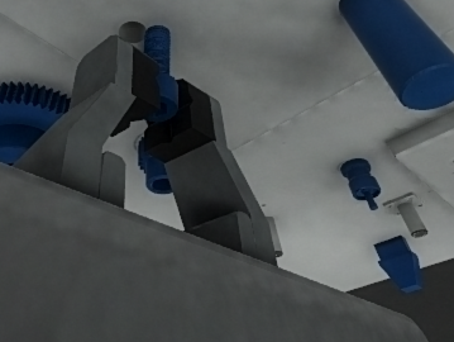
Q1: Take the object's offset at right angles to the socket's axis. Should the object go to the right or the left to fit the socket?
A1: It should go to the left.
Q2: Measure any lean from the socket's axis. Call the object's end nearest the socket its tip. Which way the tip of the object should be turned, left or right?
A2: It should be turned to the left.
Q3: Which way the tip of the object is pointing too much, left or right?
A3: It points too much to the right.
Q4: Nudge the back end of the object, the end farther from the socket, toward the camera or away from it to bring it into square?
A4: Toward the camera
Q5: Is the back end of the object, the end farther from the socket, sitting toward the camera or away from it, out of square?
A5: Away from it
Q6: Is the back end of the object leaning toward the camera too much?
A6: No
